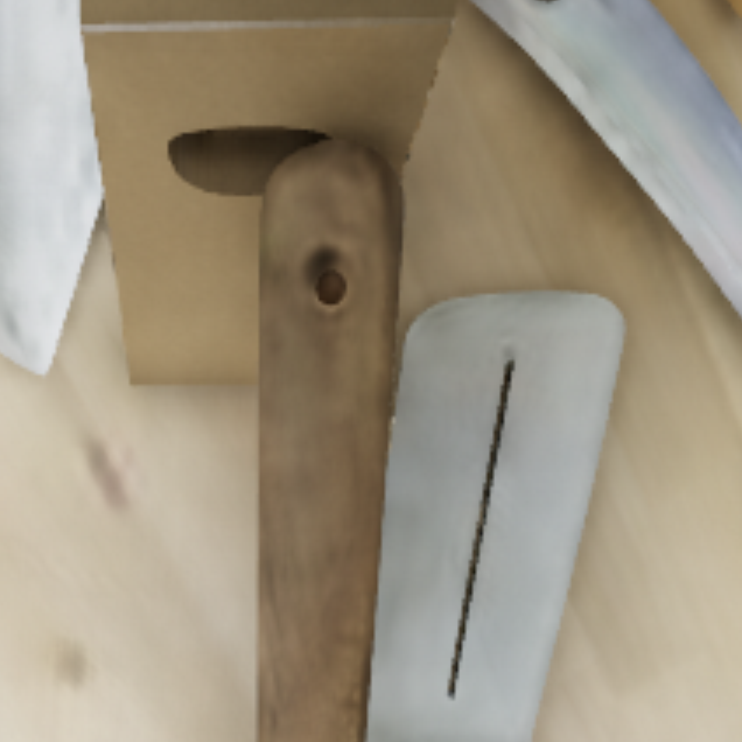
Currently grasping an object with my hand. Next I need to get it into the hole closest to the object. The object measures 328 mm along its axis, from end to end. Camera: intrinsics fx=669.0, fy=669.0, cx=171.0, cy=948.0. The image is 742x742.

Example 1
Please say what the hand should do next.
Shift the object 16.3 mm left. Then guide it straight in.
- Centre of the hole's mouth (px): [248, 163]
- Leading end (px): [331, 164]
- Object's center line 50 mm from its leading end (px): [320, 450]
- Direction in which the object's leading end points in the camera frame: [0.00, -0.98, -0.18]
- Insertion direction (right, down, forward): [0.01, -0.98, -0.19]
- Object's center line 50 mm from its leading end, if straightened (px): [318, 451]
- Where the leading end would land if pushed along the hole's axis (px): [332, 151]
